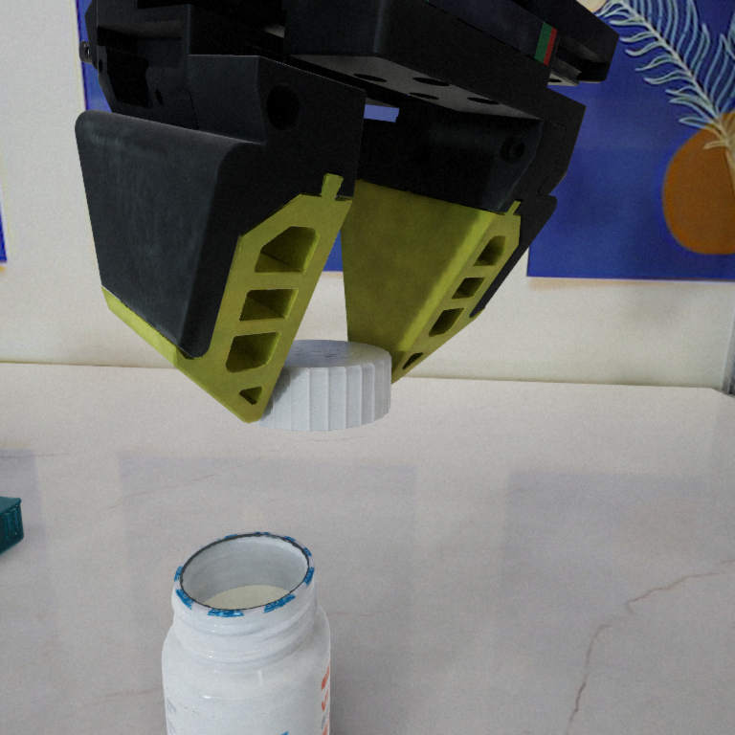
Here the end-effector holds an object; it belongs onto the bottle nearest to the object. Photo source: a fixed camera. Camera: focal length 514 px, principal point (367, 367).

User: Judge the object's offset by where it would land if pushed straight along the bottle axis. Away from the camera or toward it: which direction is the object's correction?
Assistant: Toward the camera.
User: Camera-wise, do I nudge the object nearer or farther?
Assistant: nearer
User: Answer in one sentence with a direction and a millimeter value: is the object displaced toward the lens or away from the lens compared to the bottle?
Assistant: It is displaced 13.6 mm away from the lens.
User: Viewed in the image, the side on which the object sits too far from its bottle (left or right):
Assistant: Right
